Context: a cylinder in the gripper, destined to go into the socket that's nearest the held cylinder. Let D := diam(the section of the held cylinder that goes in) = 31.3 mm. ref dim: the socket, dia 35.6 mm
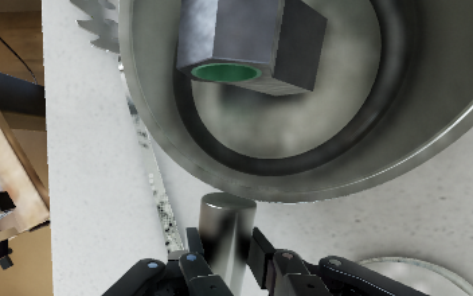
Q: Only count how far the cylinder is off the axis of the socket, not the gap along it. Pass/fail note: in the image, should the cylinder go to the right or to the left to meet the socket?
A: To the left
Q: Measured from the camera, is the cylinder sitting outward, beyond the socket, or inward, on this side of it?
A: Inward
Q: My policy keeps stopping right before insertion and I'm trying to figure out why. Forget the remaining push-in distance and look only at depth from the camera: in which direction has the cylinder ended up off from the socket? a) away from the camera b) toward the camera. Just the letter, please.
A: b
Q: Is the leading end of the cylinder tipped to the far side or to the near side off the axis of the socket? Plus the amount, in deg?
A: near side, 7°
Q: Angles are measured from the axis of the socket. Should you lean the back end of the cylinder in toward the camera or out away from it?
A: toward
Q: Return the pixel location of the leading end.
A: (228, 199)
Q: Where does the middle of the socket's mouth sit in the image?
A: (225, 73)
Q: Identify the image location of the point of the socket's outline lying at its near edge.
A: (225, 64)
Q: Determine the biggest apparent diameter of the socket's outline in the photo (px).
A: 62 px
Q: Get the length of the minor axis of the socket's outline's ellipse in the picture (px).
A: 16 px
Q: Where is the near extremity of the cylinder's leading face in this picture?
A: (228, 208)
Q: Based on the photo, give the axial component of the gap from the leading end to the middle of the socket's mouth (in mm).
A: 70 mm
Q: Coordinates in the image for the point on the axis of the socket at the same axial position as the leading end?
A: (212, 190)
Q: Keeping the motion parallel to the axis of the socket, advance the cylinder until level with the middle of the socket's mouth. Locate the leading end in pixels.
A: (247, 61)
